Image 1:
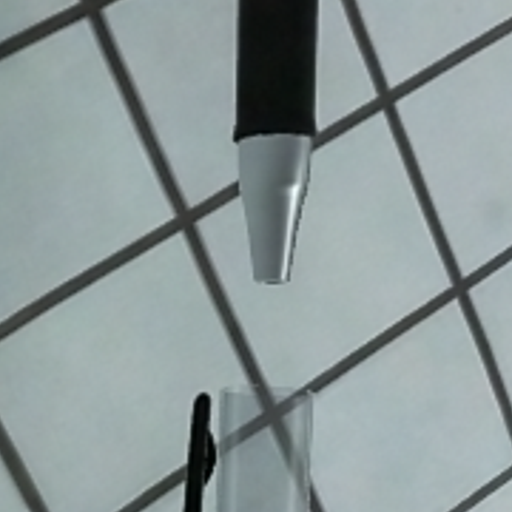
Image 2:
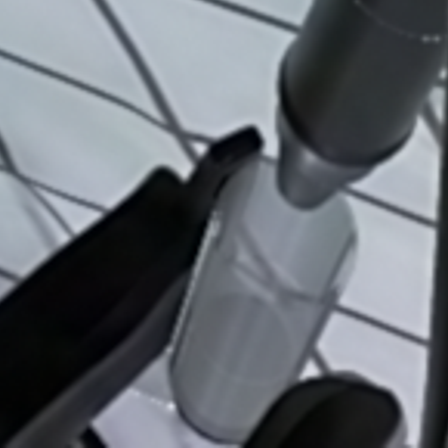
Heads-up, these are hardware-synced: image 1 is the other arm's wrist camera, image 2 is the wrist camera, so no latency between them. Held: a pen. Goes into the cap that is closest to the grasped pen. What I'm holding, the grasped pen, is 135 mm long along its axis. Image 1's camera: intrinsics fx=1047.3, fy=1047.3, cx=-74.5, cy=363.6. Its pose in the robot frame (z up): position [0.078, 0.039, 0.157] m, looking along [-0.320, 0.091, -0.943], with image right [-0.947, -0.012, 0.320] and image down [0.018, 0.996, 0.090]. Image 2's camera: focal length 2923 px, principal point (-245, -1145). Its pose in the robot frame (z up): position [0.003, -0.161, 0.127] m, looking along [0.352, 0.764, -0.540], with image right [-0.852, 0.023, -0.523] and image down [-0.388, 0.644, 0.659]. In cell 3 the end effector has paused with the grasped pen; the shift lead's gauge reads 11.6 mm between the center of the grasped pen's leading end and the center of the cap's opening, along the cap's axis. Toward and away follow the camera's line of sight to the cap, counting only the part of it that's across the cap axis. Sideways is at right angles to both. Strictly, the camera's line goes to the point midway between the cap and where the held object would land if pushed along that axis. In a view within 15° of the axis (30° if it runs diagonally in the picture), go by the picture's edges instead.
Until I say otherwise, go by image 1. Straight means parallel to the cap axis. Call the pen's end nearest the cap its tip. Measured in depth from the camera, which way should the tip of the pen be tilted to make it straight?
Away from the camera
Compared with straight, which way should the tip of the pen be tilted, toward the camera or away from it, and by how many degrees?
Away from the camera, 4°
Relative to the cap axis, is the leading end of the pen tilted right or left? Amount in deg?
right, 1 deg
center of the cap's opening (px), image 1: (266, 390)
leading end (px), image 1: (271, 283)
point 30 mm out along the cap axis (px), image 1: (279, 108)
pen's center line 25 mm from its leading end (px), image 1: (276, 49)
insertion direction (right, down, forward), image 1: [-0.01, 1.00, 0.10]
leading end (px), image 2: (302, 183)
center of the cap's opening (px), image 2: (286, 232)
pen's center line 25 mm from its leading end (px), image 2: (376, 35)
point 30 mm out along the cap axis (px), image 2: (342, 91)
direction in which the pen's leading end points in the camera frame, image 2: [-0.04, 0.68, 0.73]
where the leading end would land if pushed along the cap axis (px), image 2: (282, 233)
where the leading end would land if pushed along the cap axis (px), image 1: (266, 391)
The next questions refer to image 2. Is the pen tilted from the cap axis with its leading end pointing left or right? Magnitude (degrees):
left, 2 deg
